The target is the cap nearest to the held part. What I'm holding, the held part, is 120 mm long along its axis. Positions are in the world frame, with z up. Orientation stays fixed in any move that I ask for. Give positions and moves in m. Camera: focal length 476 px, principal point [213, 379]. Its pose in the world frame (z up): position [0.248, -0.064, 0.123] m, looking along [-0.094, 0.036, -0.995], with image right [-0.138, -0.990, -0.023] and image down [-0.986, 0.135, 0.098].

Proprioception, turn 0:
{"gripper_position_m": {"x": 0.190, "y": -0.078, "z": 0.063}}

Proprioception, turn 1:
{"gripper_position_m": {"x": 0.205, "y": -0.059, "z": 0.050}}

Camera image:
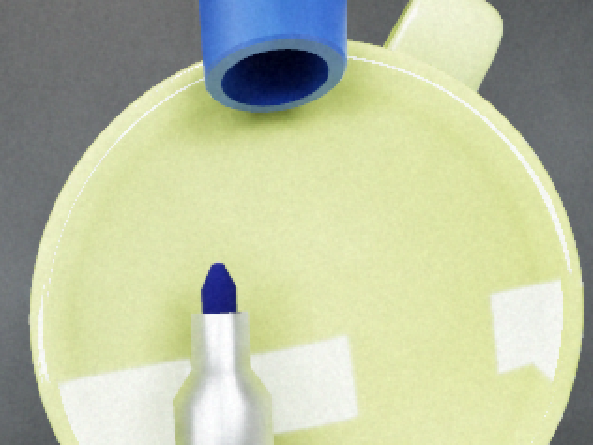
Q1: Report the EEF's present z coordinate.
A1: 0.050 m
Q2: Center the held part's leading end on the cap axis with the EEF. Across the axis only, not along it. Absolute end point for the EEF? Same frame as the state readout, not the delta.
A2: {"x": 0.204, "y": -0.067, "z": 0.048}
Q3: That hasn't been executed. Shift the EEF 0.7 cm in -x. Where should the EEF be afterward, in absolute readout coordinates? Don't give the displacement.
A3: {"x": 0.198, "y": -0.059, "z": 0.050}
